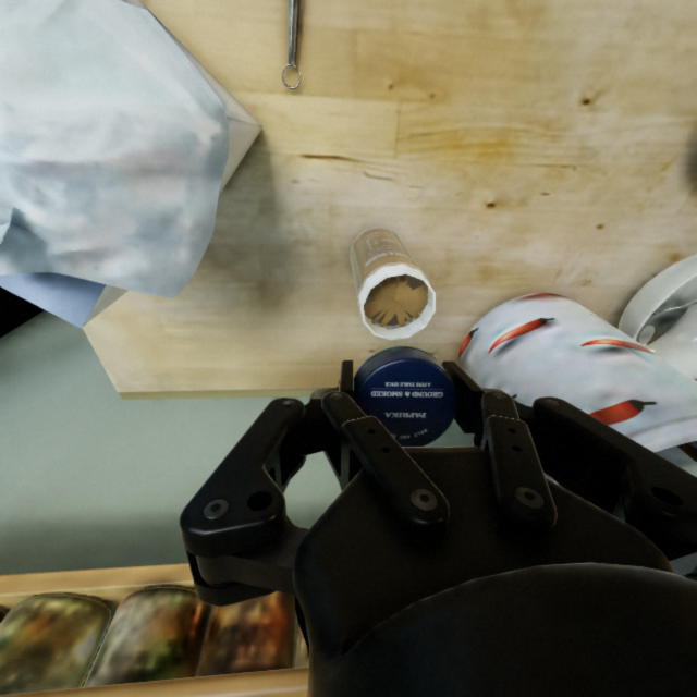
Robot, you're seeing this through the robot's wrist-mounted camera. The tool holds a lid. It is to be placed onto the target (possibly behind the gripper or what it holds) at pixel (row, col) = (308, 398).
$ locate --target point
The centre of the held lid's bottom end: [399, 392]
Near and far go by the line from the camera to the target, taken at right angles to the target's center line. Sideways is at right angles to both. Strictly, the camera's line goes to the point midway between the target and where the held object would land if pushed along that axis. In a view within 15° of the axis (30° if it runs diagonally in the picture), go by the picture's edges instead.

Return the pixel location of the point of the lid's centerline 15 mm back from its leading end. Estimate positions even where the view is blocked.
[405, 406]
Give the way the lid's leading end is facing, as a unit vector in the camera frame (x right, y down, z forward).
[-0.02, -0.33, 0.95]
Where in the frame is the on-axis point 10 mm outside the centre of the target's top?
[402, 316]
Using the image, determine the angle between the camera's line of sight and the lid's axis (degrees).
29.1°
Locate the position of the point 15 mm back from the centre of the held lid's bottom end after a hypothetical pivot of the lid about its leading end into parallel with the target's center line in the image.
[406, 413]
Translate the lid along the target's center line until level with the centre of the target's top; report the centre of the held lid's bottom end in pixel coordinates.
[385, 345]
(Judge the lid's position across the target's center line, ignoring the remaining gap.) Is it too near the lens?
No
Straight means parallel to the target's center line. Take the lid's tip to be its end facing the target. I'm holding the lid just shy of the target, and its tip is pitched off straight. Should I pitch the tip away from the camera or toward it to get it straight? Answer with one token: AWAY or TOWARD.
TOWARD
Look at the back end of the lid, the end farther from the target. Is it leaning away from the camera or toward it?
Toward it
